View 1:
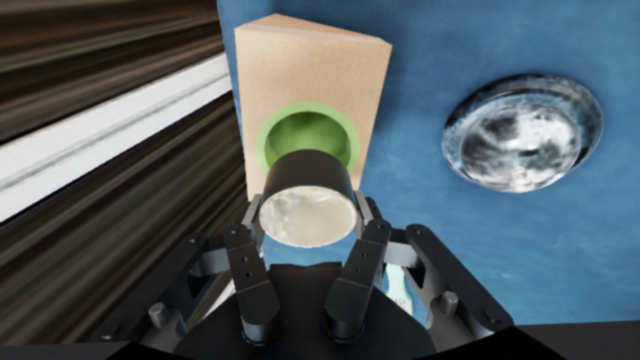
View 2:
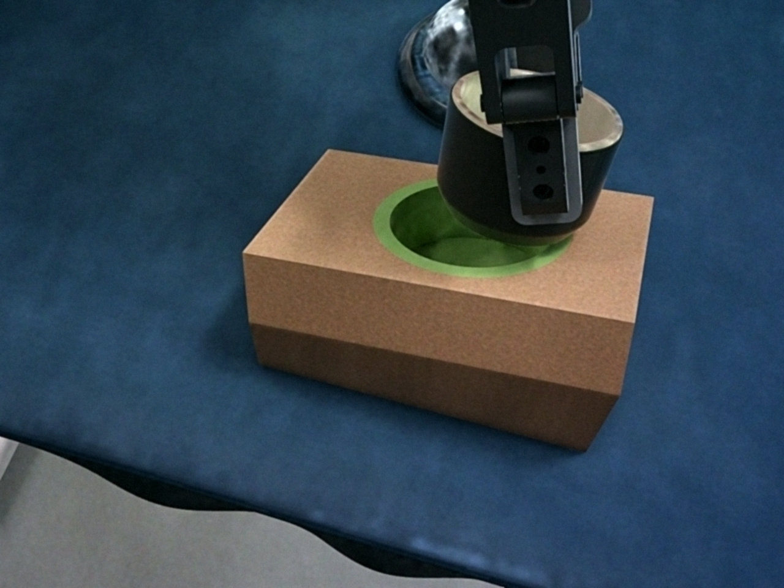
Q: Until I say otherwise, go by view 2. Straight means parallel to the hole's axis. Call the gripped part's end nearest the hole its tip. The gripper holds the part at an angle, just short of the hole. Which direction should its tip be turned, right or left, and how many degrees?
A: Right, 9 degrees

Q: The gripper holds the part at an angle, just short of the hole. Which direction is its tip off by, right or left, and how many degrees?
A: Left, 9 degrees

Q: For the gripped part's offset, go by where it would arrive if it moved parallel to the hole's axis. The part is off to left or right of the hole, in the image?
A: Right
